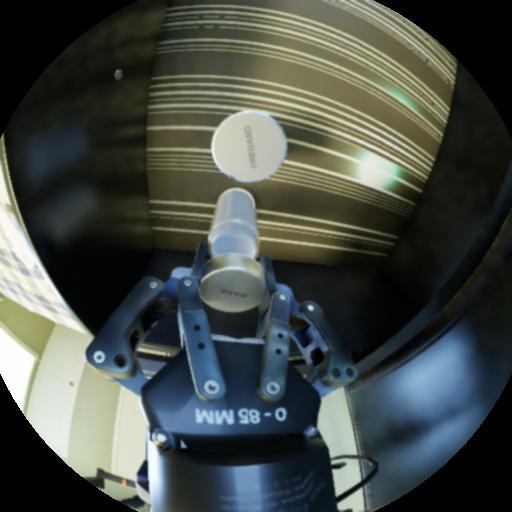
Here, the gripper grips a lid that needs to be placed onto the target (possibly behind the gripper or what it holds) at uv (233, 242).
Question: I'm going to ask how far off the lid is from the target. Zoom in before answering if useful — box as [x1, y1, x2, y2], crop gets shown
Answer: [160, 200, 310, 350]
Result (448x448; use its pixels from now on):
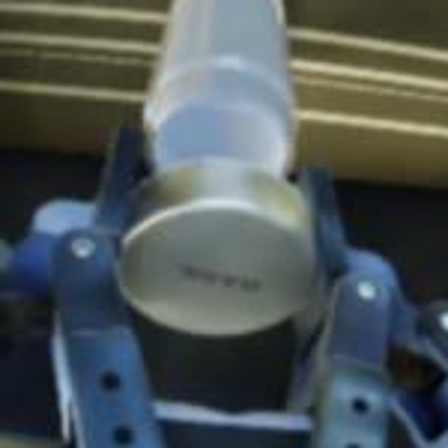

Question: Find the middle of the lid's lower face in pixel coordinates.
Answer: (217, 233)

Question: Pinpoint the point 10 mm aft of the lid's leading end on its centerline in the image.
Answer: (216, 266)

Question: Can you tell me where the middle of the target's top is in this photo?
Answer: (220, 127)

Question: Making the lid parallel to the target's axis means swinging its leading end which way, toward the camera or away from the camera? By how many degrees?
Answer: toward, 1 deg

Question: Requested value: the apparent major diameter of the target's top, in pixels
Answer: 152 px

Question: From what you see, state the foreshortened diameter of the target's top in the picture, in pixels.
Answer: 122 px

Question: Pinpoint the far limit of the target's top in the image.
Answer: (217, 185)

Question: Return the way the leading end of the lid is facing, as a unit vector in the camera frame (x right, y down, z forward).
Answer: [-0.07, -0.63, 0.77]

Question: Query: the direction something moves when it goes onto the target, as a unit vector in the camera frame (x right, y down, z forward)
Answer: [-0.06, -0.64, 0.77]

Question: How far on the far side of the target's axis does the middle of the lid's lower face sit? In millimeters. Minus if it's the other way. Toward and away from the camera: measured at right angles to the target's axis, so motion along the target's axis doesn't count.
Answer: 3

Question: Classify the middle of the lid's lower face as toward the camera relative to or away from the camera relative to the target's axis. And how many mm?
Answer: away, 3 mm

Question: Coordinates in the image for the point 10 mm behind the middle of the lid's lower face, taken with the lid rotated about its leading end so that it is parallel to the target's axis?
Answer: (216, 266)

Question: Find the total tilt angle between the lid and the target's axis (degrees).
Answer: 1 deg
